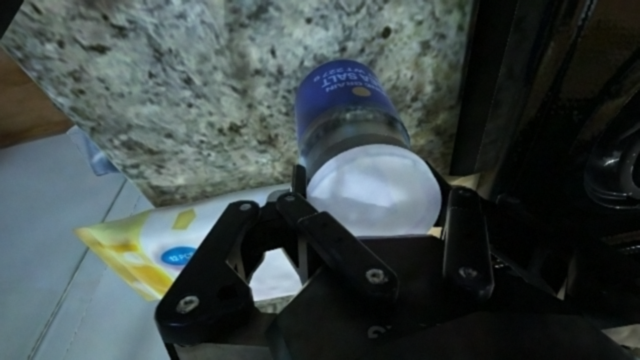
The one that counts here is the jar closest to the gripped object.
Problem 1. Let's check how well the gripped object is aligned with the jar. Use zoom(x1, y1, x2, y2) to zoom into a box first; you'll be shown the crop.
zoom(210, 80, 450, 320)
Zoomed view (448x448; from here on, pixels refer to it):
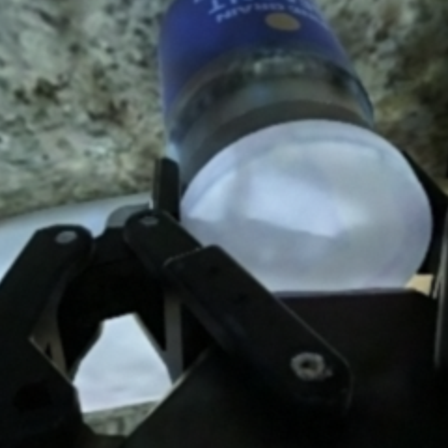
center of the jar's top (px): [281, 183]
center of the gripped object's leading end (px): [295, 227]
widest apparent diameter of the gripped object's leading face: 248 px
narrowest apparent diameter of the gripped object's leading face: 185 px
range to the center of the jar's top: 15.4 cm
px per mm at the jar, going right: 3.5
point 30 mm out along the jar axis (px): [307, 266]
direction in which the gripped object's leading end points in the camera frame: [-0.05, -0.56, 0.82]
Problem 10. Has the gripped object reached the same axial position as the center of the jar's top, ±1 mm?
no
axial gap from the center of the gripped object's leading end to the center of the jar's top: 0.0148 m
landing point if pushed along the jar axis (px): [283, 190]
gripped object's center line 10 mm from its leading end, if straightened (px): [305, 256]
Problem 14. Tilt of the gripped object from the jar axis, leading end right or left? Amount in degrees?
right, 1 degree
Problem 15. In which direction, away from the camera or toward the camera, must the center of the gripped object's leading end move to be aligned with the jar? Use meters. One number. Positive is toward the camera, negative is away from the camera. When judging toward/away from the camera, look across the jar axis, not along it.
0.0029
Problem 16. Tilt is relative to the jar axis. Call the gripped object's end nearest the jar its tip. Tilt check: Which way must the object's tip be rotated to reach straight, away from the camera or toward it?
The tip must be rotated 10° toward the camera.
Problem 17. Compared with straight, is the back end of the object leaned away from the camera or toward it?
Toward the camera
